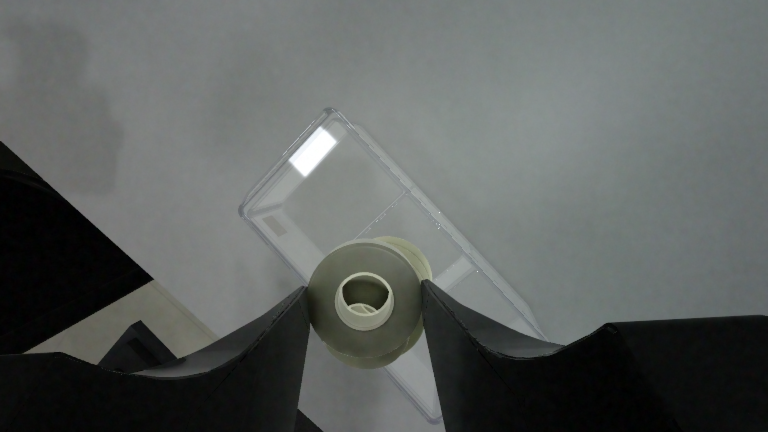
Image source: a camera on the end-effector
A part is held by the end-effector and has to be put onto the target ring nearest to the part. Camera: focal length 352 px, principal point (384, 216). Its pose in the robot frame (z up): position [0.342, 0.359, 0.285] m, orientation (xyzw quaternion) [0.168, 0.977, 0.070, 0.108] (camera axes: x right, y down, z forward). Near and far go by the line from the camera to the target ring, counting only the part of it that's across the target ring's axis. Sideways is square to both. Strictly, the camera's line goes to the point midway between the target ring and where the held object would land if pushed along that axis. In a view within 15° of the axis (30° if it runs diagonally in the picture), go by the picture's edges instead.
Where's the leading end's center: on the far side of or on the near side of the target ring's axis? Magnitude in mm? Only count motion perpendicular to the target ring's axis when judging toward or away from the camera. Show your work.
Leading end at (365, 290), target ring at (361, 326)
Gap along the axis ≈ 7.6 mm
Pushed straight on, it lands at (369, 284)
Its miss has a component of 40.6 px to the near side
Scale that way ≈ 1.89 px/mm
Offset = 40.6 / 1.89 = 21.5 mm
Final answer: near side, 21.5 mm
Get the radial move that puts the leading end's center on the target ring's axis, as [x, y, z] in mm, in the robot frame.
[11.7, 19.2, 0.0]
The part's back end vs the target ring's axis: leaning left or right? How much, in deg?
right, 7°
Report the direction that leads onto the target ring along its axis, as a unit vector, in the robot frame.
[0.00, 0.00, -1.00]
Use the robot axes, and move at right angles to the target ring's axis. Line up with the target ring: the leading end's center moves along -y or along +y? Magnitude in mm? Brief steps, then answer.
Move right ≈ 6.7 mm, along [-0.66, 0.75, 0.00]
Move to the far side ≈ 21.5 mm, along [0.75, 0.66, 0.00]
y: 6.7 × 0.75 + 21.5 × 0.66 = 19.2 mm
Final answer: +y, 19.2 mm
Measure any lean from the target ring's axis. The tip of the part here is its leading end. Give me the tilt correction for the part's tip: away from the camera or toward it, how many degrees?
Toward the camera, 13°
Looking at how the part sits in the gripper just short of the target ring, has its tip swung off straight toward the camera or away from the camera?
Its tip has swung 13° away from the camera.
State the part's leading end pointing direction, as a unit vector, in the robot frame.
[0.24, 0.05, -0.97]
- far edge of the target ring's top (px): (340, 363)
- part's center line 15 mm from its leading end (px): (364, 299)
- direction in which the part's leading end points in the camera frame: [-0.02, -0.04, 1.00]
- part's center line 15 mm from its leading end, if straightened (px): (357, 303)
